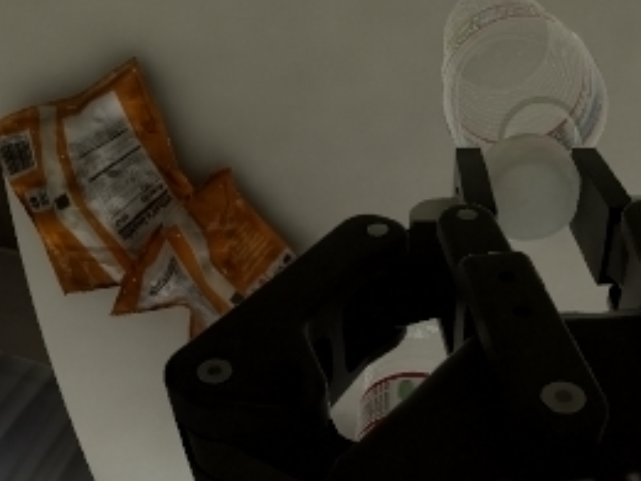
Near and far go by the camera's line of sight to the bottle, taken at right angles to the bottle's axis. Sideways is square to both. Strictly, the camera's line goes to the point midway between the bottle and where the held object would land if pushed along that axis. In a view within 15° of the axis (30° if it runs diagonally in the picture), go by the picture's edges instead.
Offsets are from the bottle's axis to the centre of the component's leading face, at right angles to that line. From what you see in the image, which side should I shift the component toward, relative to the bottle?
The right
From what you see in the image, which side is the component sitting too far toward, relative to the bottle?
The left
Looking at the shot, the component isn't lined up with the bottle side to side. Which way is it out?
Left
